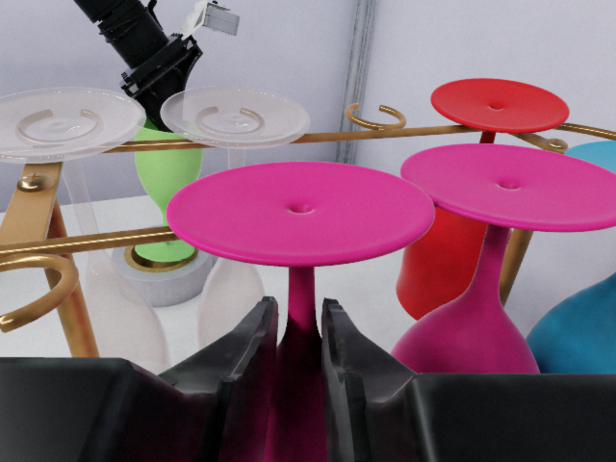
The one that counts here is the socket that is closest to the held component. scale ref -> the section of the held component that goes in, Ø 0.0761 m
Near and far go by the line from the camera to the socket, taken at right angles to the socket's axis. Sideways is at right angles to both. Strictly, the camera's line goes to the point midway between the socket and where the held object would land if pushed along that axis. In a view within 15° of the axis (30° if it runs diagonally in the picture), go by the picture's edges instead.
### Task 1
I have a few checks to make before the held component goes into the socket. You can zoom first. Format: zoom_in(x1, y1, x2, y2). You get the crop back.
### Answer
zoom_in(50, 80, 280, 310)
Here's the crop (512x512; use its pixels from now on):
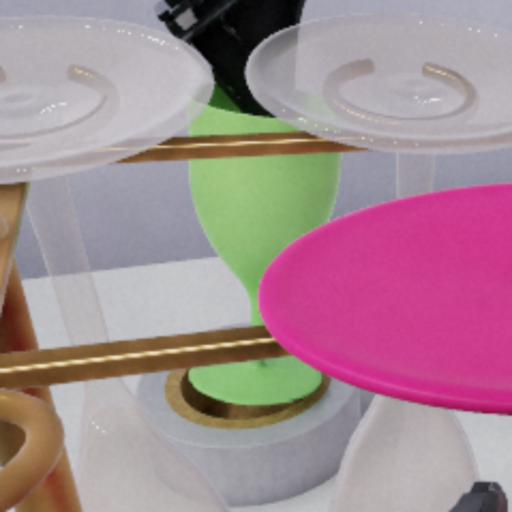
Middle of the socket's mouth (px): (250, 378)
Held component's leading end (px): (256, 375)
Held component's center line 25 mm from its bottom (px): (258, 338)
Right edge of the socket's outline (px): (316, 368)
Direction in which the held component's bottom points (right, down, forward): [-0.17, 0.90, 0.39]
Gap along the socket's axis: 9.1 mm
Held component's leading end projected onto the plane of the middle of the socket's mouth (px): (258, 387)
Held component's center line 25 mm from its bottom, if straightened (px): (252, 341)
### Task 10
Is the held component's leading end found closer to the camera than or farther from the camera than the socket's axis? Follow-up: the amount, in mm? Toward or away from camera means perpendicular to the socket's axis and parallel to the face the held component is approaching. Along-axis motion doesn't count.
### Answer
Can't tell exactly from this view: probably between 17.0 mm closer and 7.0 mm closer. I'd look again from closer, or from another side.
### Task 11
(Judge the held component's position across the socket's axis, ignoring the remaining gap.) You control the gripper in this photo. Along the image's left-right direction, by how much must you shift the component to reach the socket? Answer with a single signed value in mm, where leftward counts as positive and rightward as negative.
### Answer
+4.0 mm
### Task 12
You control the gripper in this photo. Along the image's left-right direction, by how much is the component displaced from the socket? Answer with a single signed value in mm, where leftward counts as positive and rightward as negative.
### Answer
-4.0 mm
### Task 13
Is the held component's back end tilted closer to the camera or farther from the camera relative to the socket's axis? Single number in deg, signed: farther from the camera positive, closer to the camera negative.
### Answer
+8
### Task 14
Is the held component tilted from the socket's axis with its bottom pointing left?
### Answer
Yes
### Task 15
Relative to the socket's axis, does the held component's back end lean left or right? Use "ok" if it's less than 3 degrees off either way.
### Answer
Right
